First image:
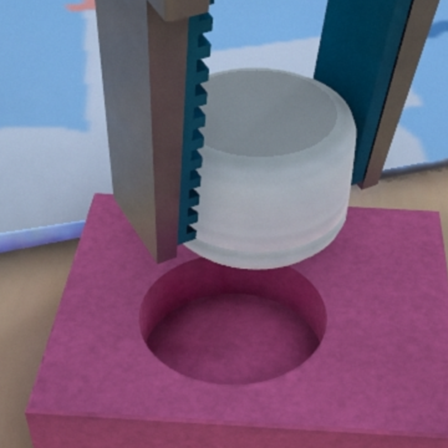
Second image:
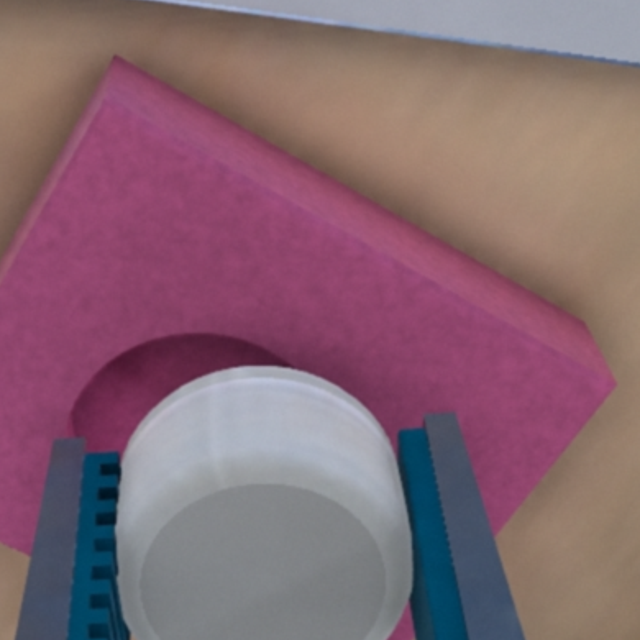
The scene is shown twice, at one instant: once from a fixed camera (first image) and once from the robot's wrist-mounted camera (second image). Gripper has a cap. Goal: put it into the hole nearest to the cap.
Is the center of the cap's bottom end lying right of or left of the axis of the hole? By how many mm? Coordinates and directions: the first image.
right, 4 mm
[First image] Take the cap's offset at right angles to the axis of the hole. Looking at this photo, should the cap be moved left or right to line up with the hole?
It should be moved left.
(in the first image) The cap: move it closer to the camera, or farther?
Closer
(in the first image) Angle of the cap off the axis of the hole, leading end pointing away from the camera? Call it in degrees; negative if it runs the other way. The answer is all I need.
1
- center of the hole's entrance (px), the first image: [233, 314]
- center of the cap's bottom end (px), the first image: [254, 215]
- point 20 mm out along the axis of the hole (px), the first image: [233, 230]
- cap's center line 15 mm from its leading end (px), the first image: [256, 145]
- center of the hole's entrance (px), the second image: [198, 453]
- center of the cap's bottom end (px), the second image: [258, 478]
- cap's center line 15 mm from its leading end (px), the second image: [261, 550]
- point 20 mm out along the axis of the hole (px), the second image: [196, 539]
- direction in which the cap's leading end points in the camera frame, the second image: [-0.01, -0.48, 0.88]
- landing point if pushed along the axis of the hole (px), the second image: [254, 411]
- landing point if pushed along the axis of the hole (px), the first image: [252, 282]
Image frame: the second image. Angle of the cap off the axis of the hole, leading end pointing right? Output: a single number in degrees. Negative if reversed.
0
